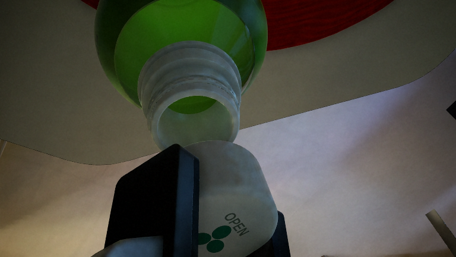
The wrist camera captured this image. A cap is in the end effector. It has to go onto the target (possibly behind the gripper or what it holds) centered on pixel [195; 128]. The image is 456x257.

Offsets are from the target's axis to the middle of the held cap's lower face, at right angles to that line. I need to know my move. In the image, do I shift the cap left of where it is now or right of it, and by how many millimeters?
Left of it, 1 mm
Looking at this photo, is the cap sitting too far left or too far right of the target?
It's sitting too far right.
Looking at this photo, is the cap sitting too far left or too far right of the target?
It's sitting too far right.
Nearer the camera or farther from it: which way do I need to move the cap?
Nearer the camera.
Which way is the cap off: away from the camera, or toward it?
away
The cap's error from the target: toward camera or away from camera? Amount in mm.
Away from camera, 9 mm.
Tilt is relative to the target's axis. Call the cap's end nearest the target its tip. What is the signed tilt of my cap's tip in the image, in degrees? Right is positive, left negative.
-4°
